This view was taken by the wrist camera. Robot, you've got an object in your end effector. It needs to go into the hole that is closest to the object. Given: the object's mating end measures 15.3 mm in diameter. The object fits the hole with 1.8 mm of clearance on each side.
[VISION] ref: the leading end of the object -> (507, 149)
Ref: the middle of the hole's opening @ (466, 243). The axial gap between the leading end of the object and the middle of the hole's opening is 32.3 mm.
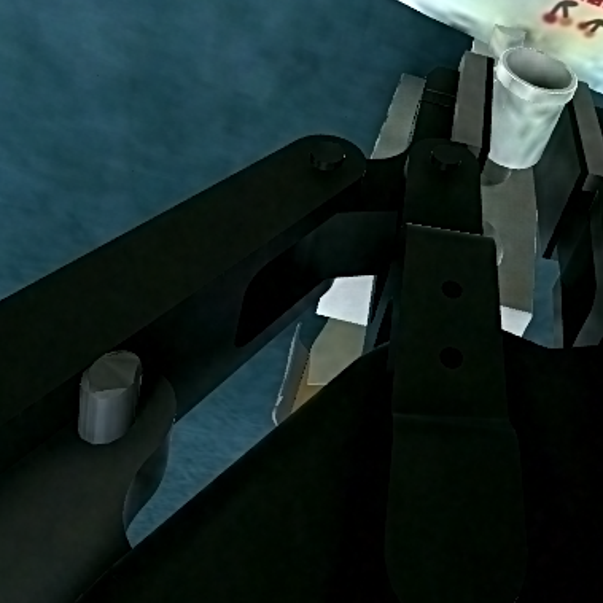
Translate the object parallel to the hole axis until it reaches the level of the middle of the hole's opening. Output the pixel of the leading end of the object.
(467, 243)
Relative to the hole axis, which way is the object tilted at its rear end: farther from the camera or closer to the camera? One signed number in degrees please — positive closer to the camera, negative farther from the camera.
-5
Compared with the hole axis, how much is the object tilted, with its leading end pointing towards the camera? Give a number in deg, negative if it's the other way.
+5
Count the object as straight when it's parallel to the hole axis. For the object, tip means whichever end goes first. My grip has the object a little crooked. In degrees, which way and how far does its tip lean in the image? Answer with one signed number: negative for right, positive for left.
-2°
